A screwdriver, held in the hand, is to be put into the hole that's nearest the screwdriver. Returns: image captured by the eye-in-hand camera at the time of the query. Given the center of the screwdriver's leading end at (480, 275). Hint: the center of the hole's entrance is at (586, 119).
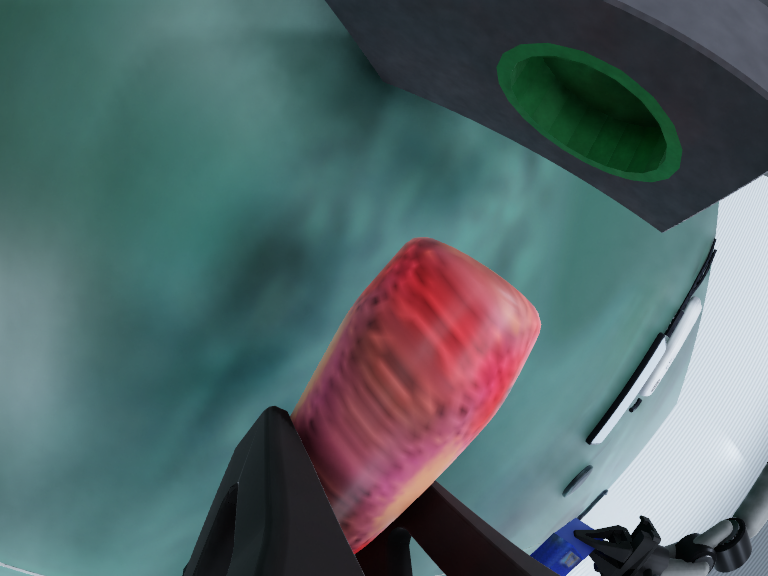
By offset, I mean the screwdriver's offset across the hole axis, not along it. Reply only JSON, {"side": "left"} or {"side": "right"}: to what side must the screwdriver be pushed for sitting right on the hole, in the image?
{"side": "right"}
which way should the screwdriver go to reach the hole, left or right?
right
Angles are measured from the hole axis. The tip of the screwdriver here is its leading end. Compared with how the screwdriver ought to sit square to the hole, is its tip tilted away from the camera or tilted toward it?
Away from the camera
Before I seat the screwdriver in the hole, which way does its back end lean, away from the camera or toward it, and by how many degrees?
Toward the camera, by 7 degrees.
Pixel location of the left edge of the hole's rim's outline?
(509, 76)
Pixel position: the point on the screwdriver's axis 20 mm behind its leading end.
(412, 375)
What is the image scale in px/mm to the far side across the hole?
2.5
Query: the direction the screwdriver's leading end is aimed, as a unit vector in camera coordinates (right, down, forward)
[0.56, -0.83, -0.02]
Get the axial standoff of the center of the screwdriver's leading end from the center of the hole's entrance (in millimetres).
34.3
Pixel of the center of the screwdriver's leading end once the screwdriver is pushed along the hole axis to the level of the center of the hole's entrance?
(577, 113)
